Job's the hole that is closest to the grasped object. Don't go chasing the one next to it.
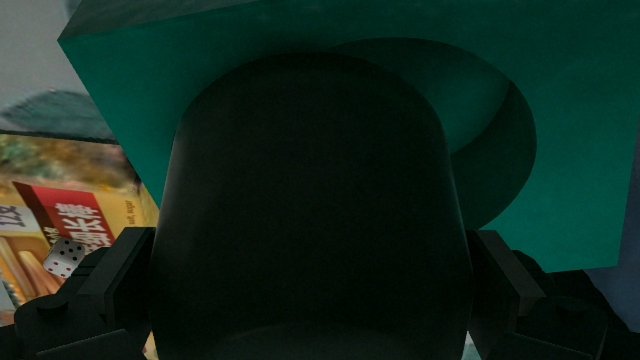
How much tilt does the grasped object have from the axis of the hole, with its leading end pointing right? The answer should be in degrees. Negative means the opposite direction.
-3
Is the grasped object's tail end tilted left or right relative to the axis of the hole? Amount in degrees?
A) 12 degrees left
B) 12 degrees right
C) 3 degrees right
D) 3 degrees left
C
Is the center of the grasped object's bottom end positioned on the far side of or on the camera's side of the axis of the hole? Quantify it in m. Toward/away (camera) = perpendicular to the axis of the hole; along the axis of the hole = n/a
0.0005 m to the far side
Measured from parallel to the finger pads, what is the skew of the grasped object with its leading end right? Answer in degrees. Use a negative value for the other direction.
0
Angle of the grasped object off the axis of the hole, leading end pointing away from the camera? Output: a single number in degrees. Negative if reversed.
5
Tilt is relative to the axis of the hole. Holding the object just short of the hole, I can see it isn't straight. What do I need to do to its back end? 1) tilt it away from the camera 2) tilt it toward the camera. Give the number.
1
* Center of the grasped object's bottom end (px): [310, 175]
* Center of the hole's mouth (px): [386, 162]
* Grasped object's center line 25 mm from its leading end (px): [310, 239]
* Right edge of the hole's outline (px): [533, 165]
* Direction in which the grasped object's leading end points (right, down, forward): [-0.02, -0.64, 0.77]
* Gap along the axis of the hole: 0.0049 m
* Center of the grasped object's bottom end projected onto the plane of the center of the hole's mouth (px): [311, 163]
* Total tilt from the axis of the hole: 6 degrees
